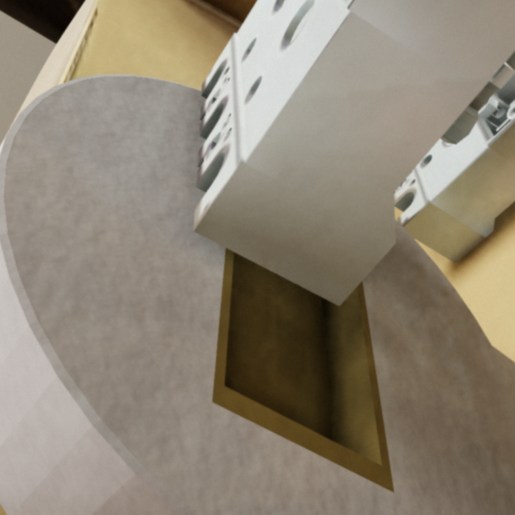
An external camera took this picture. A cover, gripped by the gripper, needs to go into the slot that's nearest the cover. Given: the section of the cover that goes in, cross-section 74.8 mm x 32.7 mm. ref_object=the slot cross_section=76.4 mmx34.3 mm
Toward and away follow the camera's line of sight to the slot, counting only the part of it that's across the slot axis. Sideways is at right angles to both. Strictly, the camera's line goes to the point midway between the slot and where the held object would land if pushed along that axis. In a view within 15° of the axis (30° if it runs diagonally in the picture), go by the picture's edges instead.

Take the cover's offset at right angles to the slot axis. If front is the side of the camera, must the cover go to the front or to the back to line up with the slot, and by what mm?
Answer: To the front, 15 mm.

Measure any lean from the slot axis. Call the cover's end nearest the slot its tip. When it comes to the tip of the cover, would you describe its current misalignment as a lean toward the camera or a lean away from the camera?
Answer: Toward

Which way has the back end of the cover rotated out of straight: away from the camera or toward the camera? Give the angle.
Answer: Away from the camera, 4°

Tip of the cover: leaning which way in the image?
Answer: Right

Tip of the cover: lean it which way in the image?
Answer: Left

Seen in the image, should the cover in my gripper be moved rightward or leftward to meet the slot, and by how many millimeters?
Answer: Rightward, 23 mm
